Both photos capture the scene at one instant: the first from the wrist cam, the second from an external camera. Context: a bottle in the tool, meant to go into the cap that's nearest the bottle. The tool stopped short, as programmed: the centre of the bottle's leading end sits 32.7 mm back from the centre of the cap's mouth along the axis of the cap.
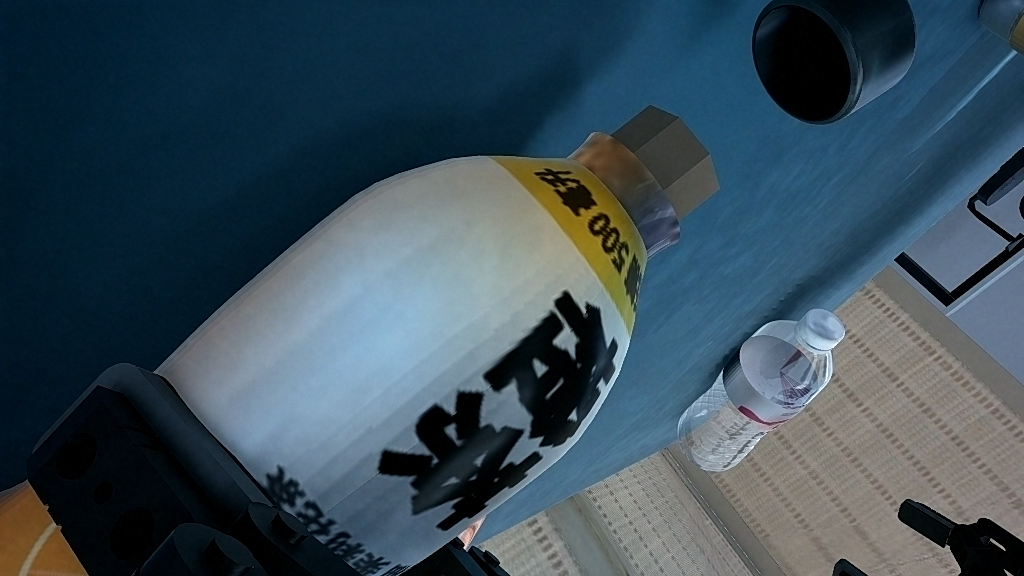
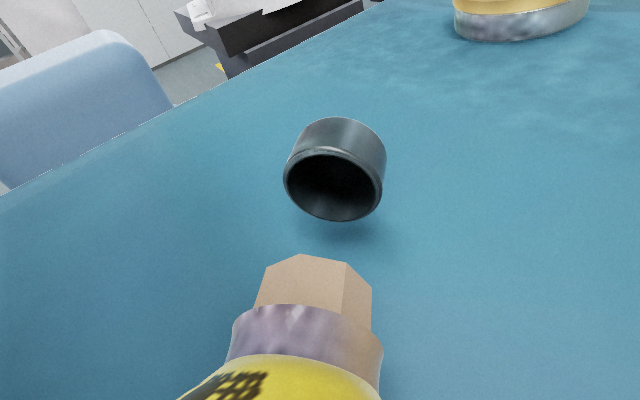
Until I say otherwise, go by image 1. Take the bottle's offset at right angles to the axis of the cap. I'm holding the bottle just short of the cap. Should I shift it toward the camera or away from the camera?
I should shift it toward the camera.

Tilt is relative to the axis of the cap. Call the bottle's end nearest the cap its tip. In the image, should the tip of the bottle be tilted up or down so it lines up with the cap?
down

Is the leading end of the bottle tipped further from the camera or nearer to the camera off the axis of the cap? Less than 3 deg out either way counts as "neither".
Nearer

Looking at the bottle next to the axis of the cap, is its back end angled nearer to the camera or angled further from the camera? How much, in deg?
Further, 4 deg
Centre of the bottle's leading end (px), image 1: [678, 153]
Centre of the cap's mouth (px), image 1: [798, 65]
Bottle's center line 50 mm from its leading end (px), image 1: [495, 297]
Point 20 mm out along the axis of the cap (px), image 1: [726, 110]
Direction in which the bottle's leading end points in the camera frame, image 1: [0.78, -0.62, 0.08]
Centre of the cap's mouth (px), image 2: [330, 190]
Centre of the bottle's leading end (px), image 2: [316, 289]
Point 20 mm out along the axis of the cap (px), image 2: [314, 245]
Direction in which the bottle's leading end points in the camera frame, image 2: [0.14, -0.65, 0.74]
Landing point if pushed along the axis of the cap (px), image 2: [343, 189]
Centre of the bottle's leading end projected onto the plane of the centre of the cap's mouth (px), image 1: [795, 80]

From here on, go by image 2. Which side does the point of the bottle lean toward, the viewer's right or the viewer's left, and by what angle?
The viewer's left, 4°

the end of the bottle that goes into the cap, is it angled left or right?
left
